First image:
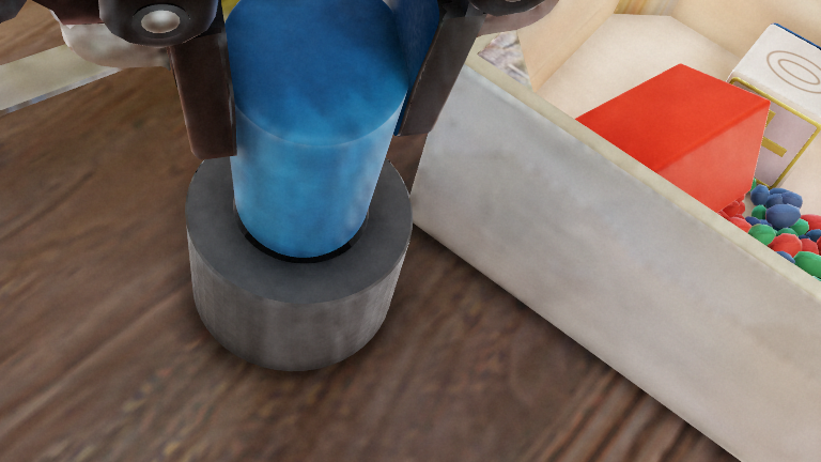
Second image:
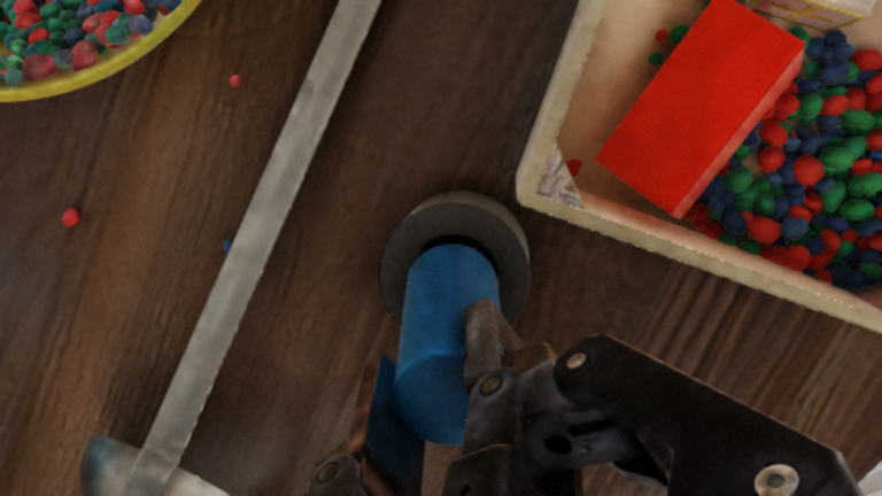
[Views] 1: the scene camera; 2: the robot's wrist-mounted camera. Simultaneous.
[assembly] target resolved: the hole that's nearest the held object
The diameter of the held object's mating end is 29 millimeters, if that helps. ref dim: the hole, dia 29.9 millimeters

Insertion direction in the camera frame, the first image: [-0.17, 0.55, 0.82]
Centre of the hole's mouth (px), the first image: (302, 205)
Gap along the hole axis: 4.7 mm
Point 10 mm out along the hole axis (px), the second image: (450, 286)
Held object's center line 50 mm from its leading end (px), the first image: (314, 85)
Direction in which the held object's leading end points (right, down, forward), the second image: [0.02, -0.45, 0.89]
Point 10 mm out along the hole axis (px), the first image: (304, 178)
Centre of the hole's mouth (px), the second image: (453, 278)
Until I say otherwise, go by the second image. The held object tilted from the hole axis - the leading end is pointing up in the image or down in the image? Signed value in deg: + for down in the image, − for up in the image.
-15
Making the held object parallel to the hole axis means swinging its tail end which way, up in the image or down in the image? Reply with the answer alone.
Up
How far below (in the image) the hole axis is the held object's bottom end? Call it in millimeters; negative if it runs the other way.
0.3
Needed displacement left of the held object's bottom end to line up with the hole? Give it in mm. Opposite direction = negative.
0.0
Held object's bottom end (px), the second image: (452, 283)
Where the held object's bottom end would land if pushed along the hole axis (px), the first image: (301, 206)
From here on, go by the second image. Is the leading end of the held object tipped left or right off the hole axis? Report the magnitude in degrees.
Left, 5°
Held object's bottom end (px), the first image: (302, 194)
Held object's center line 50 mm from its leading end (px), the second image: (451, 377)
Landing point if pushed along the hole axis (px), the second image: (453, 279)
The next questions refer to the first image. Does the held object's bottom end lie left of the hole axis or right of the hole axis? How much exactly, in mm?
Left, 0.1 mm
